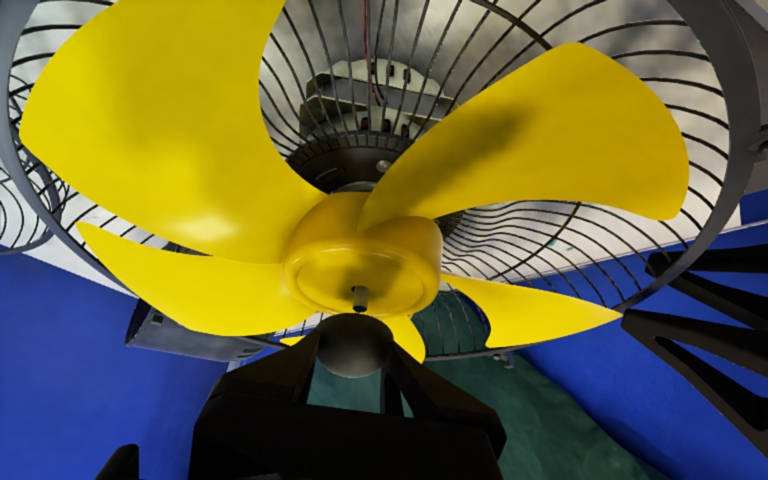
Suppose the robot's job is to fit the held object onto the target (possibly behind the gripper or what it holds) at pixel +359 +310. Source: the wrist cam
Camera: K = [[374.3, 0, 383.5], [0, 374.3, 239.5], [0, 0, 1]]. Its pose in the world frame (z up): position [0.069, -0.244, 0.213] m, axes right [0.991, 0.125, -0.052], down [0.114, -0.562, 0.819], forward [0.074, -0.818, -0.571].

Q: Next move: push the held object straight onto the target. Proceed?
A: Not yet. Swing the held object's back end 16° away from the camera, pivoting on its leading end. Move the held object 2 mm right and 6 mm toward the camera. Then slide it straight on.
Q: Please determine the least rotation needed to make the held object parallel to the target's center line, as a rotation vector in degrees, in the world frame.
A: [16, 1, 0]
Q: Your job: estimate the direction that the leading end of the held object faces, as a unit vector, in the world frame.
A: [0.01, -0.27, -0.96]
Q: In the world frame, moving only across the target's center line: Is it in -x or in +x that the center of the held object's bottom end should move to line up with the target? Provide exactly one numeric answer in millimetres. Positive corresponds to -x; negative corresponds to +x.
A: -1
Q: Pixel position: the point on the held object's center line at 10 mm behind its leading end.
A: (351, 357)
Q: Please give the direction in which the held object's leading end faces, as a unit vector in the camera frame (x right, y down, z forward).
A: [0.03, -0.64, 0.77]
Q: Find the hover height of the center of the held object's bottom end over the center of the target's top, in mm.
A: 12
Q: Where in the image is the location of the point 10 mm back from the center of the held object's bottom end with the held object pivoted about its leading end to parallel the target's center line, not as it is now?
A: (351, 360)
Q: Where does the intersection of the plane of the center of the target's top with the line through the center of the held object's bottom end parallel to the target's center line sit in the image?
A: (356, 314)
